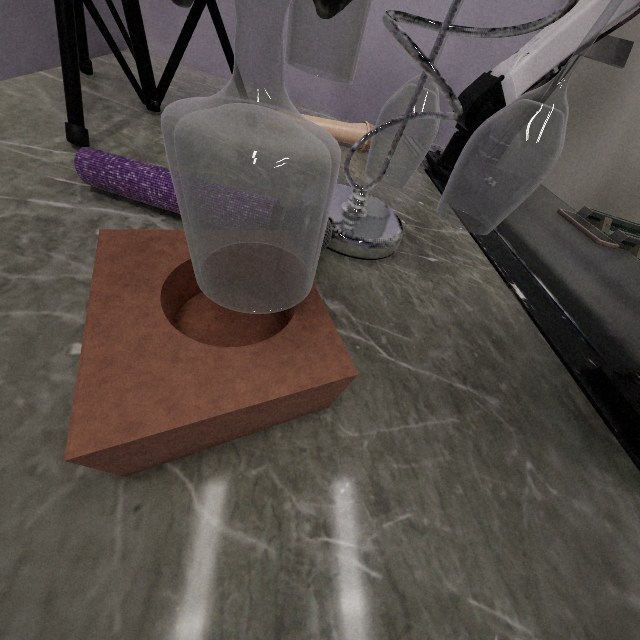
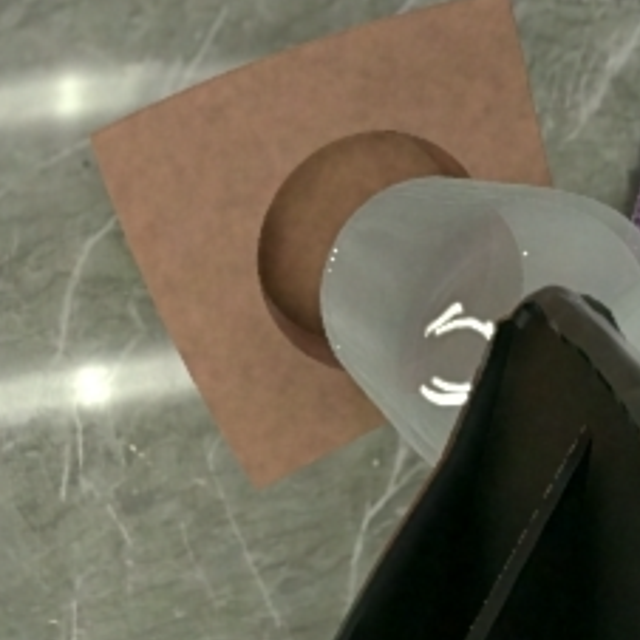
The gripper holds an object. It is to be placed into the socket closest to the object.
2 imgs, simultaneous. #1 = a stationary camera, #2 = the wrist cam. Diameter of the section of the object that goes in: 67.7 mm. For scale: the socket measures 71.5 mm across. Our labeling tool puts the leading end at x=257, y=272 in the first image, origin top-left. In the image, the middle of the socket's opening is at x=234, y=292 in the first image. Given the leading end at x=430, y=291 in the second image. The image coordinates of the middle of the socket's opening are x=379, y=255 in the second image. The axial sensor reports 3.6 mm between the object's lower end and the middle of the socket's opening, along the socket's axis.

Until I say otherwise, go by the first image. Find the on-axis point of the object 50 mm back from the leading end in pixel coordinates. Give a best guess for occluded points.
x=258, y=185
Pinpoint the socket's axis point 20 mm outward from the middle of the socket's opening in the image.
x=233, y=265
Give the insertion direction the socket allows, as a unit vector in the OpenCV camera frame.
[-0.25, 0.59, 0.76]
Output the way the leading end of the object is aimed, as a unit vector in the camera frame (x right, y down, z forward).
[-0.20, 0.65, 0.74]
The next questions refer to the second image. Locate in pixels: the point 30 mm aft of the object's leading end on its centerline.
x=472, y=313
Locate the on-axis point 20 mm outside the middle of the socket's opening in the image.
x=396, y=270
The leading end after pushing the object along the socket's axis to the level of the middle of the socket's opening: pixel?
x=427, y=288
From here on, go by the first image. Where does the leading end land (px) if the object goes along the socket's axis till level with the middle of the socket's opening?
x=257, y=277
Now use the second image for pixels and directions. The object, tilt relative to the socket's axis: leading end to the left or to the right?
Left
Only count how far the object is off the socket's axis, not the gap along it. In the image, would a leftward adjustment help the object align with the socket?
Yes
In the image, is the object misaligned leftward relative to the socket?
No
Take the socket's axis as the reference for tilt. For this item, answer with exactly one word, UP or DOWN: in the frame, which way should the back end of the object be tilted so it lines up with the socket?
DOWN
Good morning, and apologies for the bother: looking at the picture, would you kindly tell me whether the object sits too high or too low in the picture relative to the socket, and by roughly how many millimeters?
Too low, by 13.0 mm
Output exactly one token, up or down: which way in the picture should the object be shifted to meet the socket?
up
